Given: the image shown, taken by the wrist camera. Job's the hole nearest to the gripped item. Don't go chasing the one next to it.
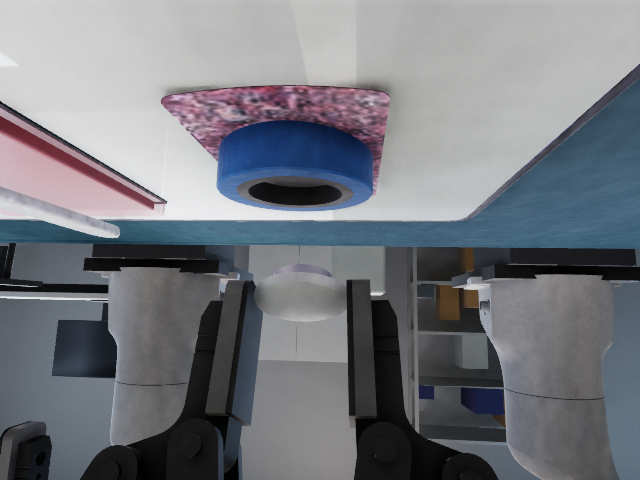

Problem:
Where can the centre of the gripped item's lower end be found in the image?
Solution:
(302, 279)
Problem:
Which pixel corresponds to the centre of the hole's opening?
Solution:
(295, 194)
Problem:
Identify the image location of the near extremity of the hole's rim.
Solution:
(295, 180)
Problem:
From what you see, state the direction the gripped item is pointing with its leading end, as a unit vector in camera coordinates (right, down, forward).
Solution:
[0.02, -0.84, 0.54]
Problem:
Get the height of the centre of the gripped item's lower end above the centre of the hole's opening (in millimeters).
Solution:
27.5
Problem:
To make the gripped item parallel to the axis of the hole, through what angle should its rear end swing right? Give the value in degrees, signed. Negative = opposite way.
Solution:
1
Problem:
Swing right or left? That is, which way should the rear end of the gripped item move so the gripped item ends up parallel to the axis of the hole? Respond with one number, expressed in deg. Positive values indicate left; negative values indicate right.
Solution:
-1
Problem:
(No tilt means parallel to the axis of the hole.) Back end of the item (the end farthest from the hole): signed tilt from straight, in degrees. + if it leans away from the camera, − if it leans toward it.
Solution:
-23°
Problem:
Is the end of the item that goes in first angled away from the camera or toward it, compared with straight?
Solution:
away
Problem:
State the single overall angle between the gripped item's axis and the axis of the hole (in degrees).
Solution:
23
